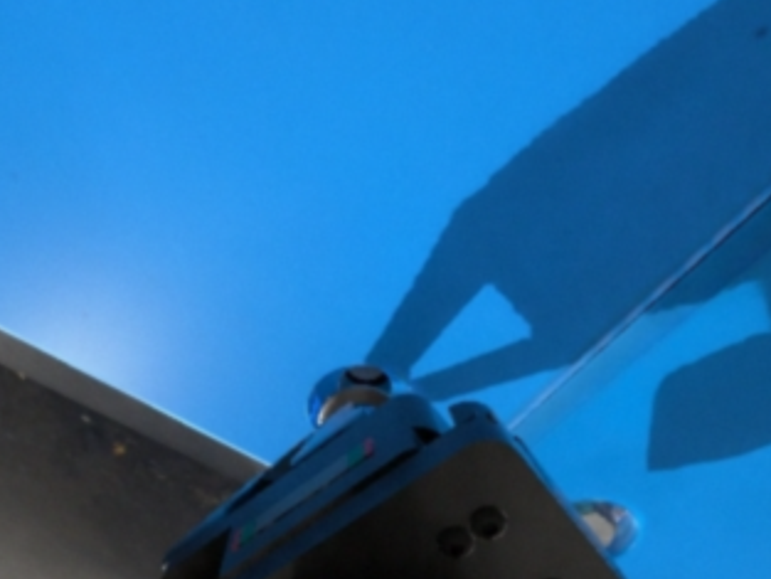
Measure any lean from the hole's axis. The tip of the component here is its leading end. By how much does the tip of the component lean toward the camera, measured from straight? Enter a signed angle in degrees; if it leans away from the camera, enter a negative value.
-5.3°

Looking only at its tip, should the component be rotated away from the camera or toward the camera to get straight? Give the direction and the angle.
Toward the camera, 5.3°
